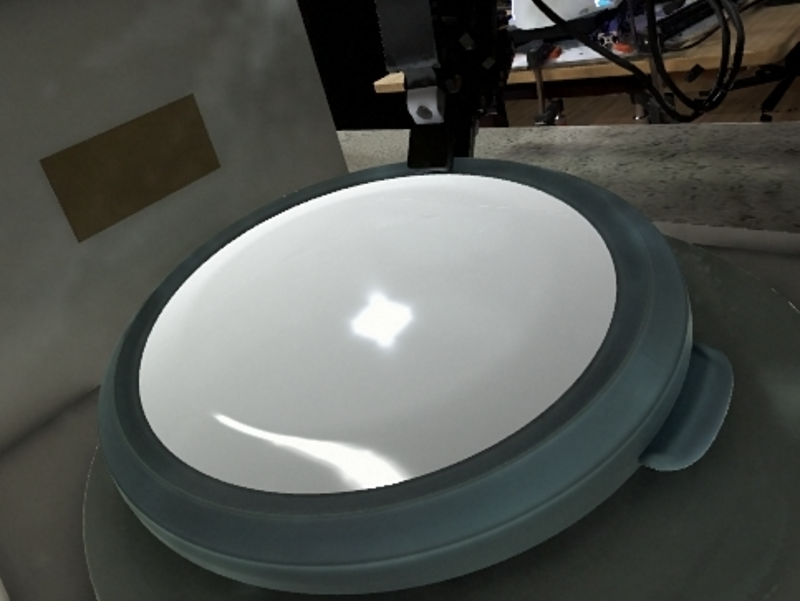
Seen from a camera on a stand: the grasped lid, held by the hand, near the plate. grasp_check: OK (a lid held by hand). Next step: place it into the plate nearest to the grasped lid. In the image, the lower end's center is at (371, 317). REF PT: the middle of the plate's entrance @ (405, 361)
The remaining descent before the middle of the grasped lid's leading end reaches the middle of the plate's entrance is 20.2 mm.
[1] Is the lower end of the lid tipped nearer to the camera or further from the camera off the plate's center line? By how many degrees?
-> 6° further
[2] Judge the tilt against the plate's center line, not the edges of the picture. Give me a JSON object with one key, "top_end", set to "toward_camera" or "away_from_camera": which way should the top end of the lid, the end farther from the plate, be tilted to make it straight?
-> {"top_end": "away_from_camera"}
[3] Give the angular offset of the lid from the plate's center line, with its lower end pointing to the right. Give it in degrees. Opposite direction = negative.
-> 1
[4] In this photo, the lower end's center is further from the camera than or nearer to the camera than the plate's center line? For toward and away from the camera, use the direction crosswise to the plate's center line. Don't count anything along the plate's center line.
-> further
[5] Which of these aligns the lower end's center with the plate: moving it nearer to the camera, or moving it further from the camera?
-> nearer
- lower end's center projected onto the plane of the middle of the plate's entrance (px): (384, 357)
